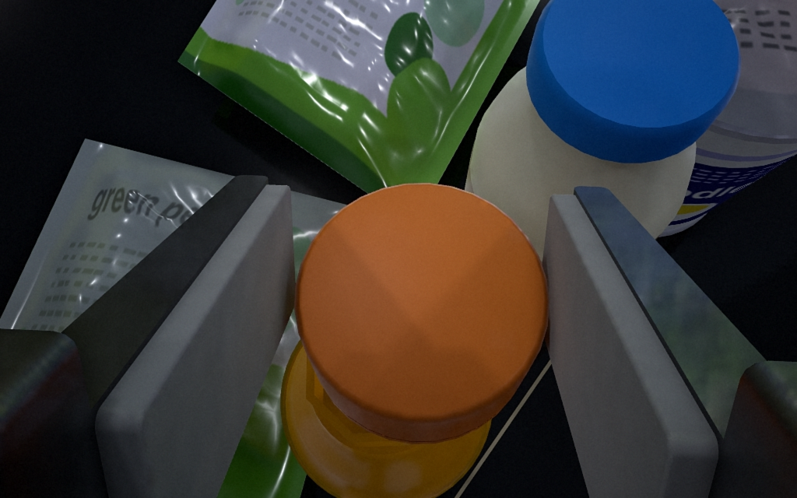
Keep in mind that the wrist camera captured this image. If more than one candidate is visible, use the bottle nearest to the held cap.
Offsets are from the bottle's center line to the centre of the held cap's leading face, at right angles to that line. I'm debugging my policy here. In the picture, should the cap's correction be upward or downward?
Downward

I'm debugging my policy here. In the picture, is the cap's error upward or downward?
Upward

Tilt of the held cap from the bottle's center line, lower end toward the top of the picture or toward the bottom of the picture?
down

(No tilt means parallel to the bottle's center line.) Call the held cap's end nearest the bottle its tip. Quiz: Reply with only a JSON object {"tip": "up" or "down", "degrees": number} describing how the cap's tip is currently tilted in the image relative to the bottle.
{"tip": "down", "degrees": 4}

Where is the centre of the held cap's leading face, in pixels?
(419, 332)

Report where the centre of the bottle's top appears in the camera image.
(379, 365)

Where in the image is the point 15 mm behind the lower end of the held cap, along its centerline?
(421, 298)

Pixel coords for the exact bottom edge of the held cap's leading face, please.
(420, 445)

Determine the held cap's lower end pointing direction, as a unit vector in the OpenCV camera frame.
[0.02, 0.40, 0.92]

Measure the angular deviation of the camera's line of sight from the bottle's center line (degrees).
10°

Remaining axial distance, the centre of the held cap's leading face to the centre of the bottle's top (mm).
Unclear from nearly end-on: about 9 to 22 mm. A look from the side would settle it.

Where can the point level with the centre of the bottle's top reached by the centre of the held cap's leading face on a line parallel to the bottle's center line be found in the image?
(418, 354)
